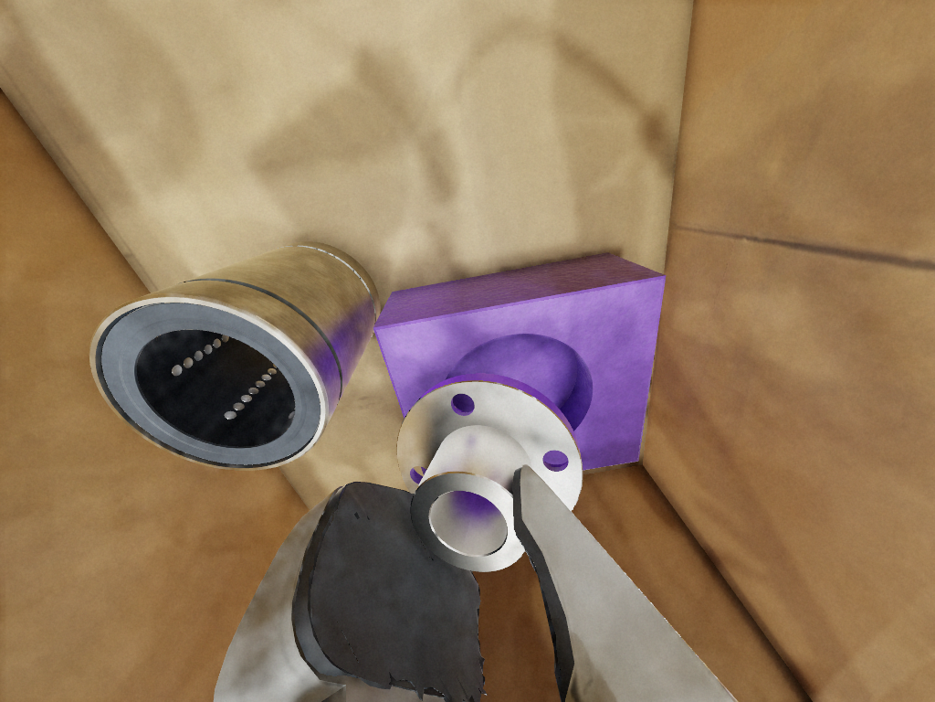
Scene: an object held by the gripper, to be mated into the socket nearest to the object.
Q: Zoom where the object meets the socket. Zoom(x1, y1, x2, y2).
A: zoom(310, 180, 760, 630)
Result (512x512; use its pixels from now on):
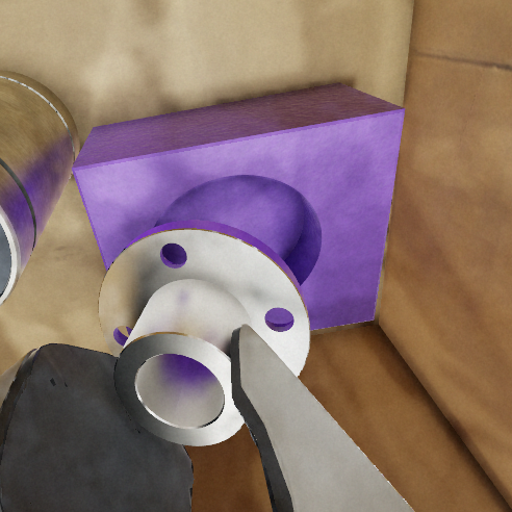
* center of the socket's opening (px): x=234, y=254
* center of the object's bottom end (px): x=200, y=314
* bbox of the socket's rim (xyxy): [147, 175, 321, 317]
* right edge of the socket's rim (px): x=321, y=234
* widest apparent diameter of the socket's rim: 177 px
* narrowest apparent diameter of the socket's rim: 138 px
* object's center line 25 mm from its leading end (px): x=180, y=387
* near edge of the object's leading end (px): x=183, y=219
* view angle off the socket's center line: 40°
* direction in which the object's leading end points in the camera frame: [0.23, -0.28, 0.93]
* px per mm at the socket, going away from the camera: 2.3
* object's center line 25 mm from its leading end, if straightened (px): x=214, y=406
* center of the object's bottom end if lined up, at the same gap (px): x=253, y=312
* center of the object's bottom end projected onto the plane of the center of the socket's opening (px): x=191, y=255

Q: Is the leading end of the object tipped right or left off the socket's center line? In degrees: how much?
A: right, 14°

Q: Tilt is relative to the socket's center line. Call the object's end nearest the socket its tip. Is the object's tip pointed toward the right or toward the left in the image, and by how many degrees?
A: Toward the right, 14°

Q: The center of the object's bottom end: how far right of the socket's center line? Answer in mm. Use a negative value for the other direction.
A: -14

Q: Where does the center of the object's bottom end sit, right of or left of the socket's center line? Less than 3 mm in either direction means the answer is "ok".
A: left

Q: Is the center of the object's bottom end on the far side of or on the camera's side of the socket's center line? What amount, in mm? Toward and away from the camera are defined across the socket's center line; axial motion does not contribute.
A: camera's side, 4 mm

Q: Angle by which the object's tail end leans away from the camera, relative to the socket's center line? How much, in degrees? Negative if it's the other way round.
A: -15
